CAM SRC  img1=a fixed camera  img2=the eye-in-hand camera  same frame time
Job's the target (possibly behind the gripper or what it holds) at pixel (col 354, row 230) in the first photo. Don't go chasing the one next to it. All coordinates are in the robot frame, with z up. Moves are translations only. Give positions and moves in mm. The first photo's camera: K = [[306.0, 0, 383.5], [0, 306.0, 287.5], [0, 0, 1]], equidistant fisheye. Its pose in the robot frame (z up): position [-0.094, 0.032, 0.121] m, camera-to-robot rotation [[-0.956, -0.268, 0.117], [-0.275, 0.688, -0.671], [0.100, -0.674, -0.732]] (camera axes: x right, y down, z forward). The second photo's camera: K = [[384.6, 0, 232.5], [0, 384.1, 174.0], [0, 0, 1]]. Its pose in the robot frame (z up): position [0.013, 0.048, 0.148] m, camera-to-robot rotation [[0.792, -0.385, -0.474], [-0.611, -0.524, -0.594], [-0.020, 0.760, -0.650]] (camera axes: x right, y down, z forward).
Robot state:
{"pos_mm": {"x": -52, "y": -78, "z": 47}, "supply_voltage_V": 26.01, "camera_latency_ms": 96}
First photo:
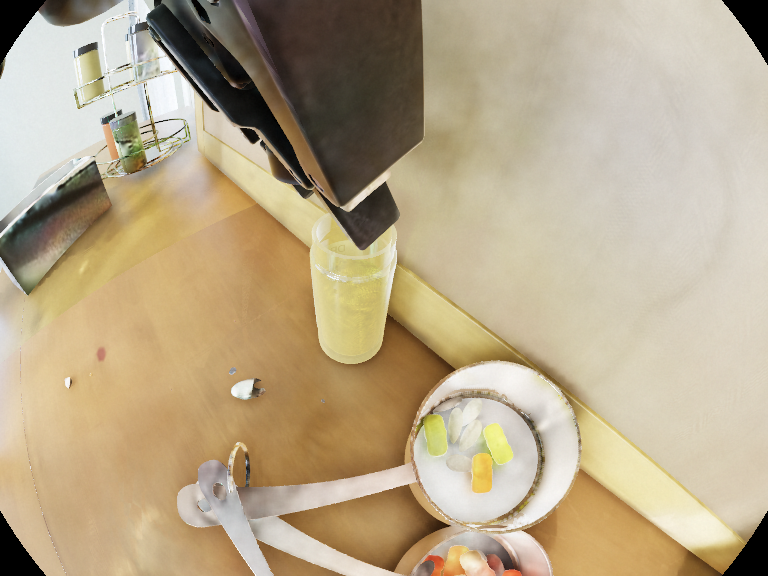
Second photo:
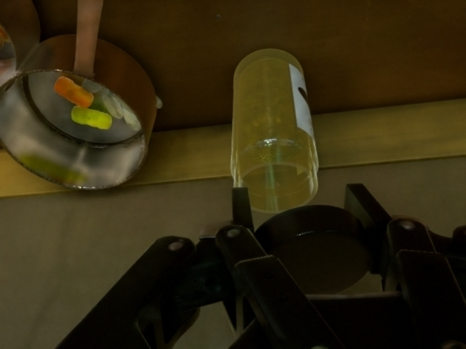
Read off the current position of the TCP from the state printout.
{"x": -52, "y": -78, "z": 47}
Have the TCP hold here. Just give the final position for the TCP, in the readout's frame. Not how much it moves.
{"x": -52, "y": -78, "z": 47}
